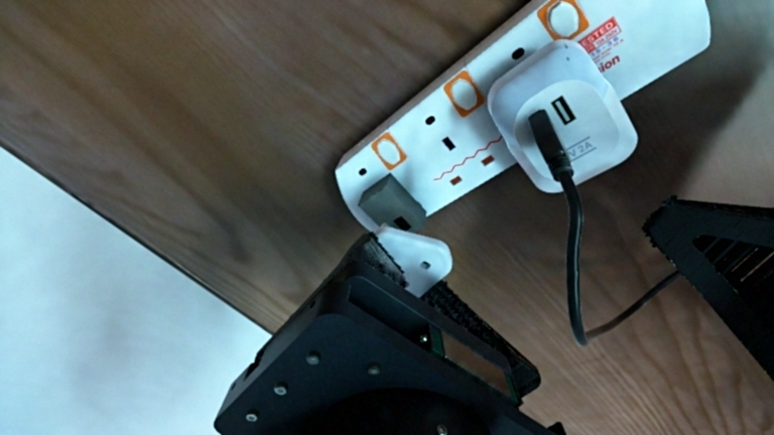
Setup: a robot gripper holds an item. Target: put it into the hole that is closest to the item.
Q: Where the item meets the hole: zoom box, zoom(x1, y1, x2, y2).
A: zoom(330, 160, 440, 270)
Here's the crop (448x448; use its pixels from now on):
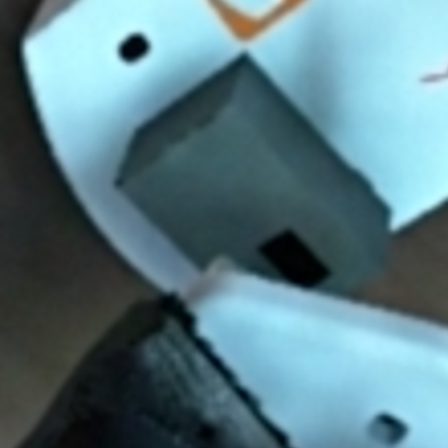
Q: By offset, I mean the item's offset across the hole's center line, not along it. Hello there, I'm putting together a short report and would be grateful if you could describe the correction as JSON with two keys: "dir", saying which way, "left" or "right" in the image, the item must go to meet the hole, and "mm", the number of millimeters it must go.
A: {"dir": "right", "mm": 8.1}
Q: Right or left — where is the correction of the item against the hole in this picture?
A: Right
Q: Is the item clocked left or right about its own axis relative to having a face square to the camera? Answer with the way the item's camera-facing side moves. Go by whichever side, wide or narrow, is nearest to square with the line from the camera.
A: Right
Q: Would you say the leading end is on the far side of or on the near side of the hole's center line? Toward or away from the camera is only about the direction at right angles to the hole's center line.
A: Near side
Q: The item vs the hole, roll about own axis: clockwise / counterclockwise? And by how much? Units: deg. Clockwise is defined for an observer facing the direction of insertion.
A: Counterclockwise, 15 degrees
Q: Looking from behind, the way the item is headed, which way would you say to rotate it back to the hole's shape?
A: Clockwise.
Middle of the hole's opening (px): (294, 261)
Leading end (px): (236, 271)
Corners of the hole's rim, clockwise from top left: (255, 248), (289, 227), (334, 274), (300, 294)
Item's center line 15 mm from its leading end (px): (221, 336)
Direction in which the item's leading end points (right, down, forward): [0.15, -0.57, 0.81]
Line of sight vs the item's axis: 38 degrees
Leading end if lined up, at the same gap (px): (285, 310)
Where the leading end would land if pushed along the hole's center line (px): (249, 223)
